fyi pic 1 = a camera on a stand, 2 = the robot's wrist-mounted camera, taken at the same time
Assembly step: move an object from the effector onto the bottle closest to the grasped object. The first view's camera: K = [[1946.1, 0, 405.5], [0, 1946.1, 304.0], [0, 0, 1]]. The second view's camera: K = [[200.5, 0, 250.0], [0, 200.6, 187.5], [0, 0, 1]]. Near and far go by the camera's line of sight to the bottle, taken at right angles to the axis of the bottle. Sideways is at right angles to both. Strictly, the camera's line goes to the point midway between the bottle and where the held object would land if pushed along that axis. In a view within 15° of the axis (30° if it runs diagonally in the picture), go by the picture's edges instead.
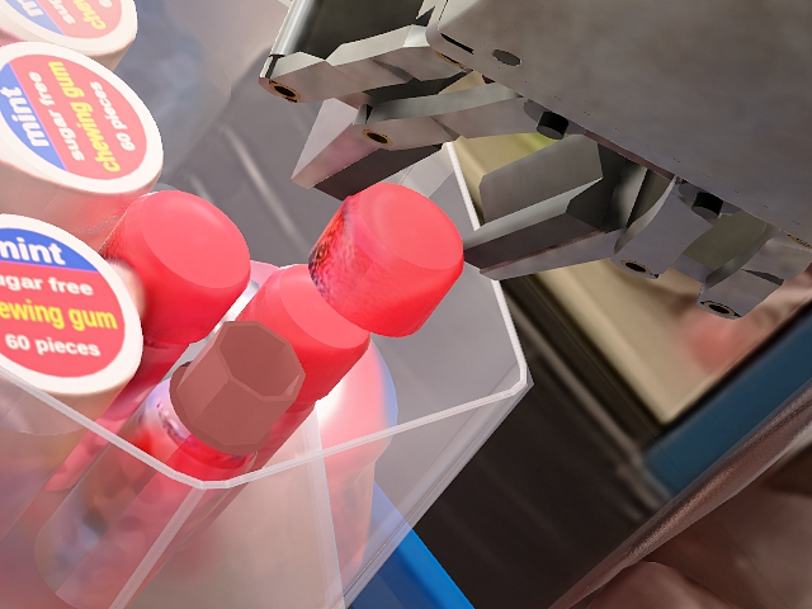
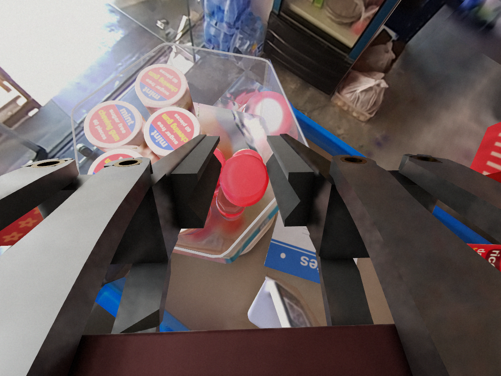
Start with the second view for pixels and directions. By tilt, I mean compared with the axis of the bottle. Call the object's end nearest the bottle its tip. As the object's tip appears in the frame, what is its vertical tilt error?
Tip tilted down

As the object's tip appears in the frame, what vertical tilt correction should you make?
Tip tilted up

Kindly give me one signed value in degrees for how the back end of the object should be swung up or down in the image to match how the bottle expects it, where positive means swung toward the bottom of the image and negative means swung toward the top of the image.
+2°

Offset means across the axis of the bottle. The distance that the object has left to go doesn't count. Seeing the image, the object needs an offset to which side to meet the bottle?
The left

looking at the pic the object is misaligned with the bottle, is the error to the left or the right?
to the right

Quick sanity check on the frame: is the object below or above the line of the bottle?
Above

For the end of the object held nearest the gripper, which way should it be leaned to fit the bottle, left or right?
right

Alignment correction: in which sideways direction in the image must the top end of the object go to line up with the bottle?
Right
